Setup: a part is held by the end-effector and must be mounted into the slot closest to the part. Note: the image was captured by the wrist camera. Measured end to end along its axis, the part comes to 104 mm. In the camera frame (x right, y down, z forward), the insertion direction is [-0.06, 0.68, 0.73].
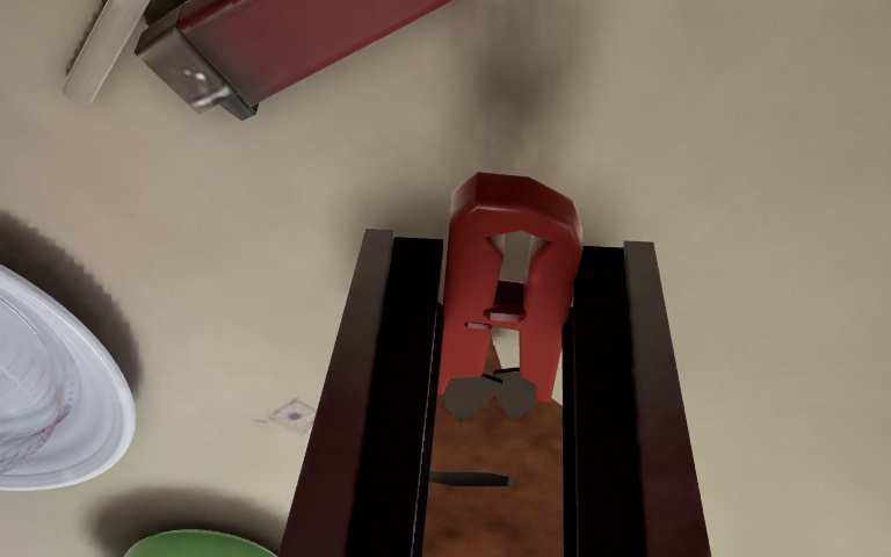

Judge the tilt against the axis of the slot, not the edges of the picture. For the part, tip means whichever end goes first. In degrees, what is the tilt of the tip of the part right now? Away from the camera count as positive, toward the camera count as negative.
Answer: +19°
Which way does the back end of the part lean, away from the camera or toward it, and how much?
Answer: Toward the camera, 19 degrees.
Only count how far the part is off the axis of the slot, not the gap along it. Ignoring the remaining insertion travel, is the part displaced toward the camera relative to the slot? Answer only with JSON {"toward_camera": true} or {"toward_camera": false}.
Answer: {"toward_camera": false}
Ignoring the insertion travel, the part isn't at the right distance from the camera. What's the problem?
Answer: It's too far from the camera.
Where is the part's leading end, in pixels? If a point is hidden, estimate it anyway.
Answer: (485, 421)
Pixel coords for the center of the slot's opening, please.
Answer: (468, 479)
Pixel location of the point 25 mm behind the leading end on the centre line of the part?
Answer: (491, 389)
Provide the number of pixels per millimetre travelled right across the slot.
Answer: 4.1
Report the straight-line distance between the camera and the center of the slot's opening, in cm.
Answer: 22.1 cm
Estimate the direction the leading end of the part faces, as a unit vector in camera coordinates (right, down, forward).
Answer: [-0.01, 0.42, 0.91]
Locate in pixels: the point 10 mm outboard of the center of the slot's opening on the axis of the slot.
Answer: (472, 457)
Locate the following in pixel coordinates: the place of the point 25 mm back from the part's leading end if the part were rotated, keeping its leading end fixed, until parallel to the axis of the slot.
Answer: (497, 355)
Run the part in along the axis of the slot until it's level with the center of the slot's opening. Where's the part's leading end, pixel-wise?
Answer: (479, 461)
